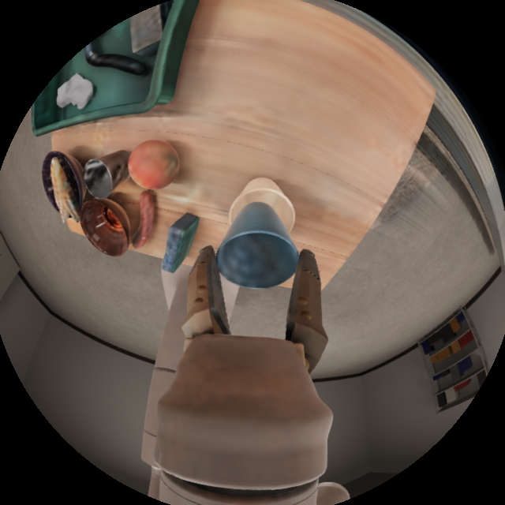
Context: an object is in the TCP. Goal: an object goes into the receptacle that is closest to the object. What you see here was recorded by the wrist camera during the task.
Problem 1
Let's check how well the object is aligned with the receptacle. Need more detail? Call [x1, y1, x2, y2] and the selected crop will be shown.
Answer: [200, 130, 340, 270]
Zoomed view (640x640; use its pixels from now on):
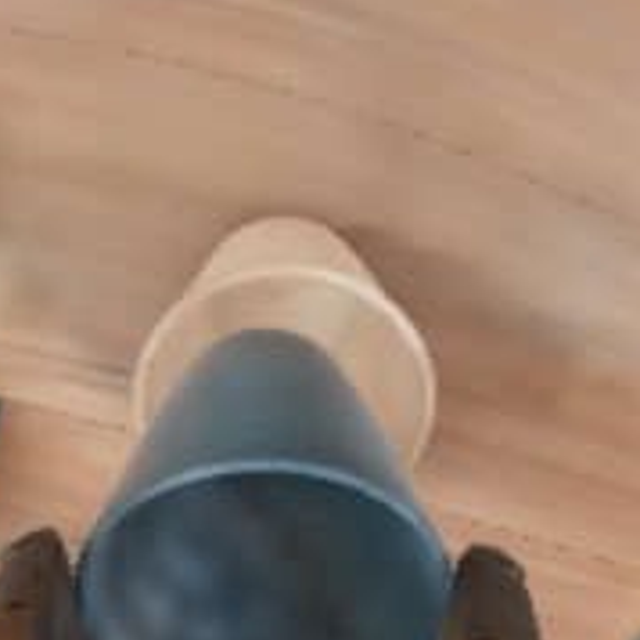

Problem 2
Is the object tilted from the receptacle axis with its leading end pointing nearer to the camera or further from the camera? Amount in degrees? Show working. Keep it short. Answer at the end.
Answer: Leading end at [264, 400]
50 mm back along its center line: [264, 515]
If it were straight, that would be at [262, 506]
The difference has a component of 8.7 px further from the camera
At about 3.35 px/mm, that's 8.7 / 3.35 = 2.6 mm
Its tail end leans asin(2.6 / 50) = 3° that way, so its leading end points nearer to the camera
Answer: 3 degrees nearer

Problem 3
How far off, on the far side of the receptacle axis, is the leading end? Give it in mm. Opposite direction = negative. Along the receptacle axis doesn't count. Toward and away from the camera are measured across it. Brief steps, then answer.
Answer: Leading end at [264, 400], receptacle at [284, 410]
Gap along the axis ≈ 3.0 mm
Pushed straight in, it lands at [265, 394]
Its miss has a component of 15.8 px nearer to the camera
Scale that way ≈ 2.98 px/mm
Offset = 15.8 / 2.98 = 5.3 mm
Answer: -5.3

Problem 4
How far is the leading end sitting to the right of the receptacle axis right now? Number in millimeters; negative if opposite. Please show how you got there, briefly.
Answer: Leading end at [264, 400], receptacle at [284, 410]
Gap along the axis ≈ 3.0 mm
Pushed straight in, it lands at [265, 394]
Its miss has a component of 19.1 px to the left
Scale that way ≈ 3.45 px/mm
Offset = 19.1 / 3.45 = 5.5 mm
Answer: -5.5

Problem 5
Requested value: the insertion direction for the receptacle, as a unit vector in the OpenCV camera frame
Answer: [0.03, -0.66, 0.75]

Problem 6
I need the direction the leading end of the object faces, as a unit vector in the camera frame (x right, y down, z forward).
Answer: [0.03, -0.69, 0.72]

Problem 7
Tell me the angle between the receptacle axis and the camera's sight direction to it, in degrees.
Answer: 31

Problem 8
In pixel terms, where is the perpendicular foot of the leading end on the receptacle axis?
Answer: [284, 416]
